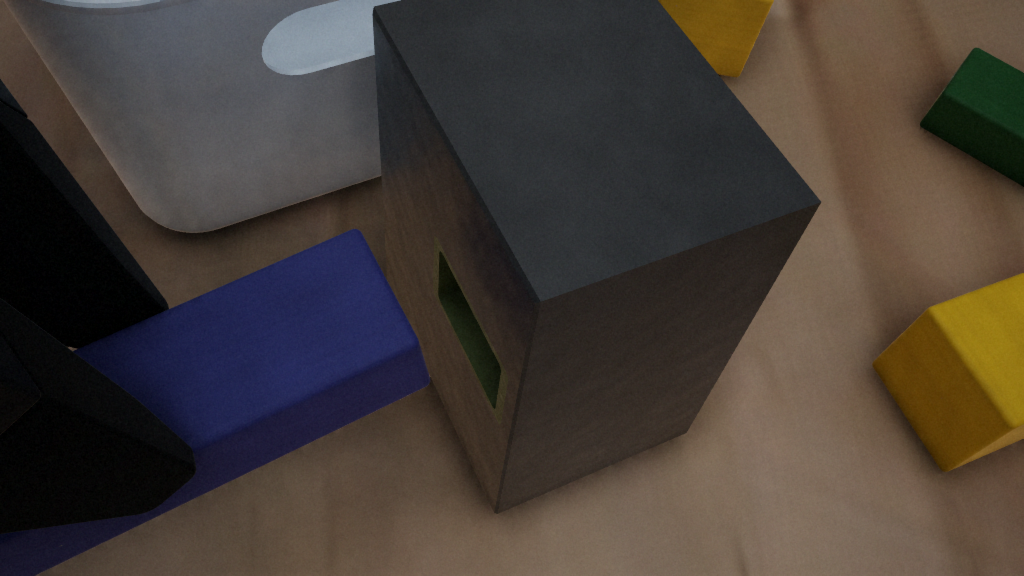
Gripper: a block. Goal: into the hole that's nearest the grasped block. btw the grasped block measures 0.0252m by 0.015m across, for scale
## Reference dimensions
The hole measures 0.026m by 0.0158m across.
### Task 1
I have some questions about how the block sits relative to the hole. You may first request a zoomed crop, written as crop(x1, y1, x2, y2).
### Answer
crop(110, 40, 610, 540)
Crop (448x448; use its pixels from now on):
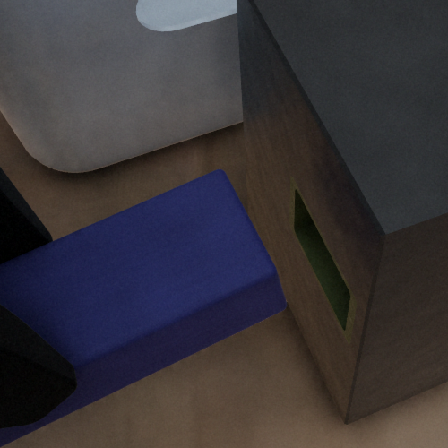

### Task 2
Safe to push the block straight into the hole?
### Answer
No. Swing the block's back end 6 degrees up in the image and 6 degrees closer to the camera, pivoting on its leading end. Twist it 3 degrees clockwise, as seen from its back end. Shift the block 8.0 mm down in the image and 9.0 mm farther from the camera. Then push it straight in.

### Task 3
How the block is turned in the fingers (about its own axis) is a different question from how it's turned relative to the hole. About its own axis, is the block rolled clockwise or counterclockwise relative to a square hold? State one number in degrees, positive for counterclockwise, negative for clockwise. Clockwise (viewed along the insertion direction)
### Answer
-9

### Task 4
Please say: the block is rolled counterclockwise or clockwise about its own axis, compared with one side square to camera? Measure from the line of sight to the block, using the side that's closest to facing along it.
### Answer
Counterclockwise

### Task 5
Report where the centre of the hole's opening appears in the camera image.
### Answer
(320, 259)

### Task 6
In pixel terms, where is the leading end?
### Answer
(256, 237)

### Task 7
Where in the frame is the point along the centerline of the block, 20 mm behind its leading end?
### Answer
(152, 284)

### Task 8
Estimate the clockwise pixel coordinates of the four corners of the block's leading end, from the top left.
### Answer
(221, 164), (278, 270), (290, 310), (237, 209)

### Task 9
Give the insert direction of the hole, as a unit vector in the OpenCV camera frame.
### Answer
[0.90, -0.31, 0.30]

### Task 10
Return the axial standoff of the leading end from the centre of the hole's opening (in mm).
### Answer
12.2

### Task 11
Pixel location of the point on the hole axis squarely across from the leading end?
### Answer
(262, 280)

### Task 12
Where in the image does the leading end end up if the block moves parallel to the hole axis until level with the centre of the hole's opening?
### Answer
(317, 216)
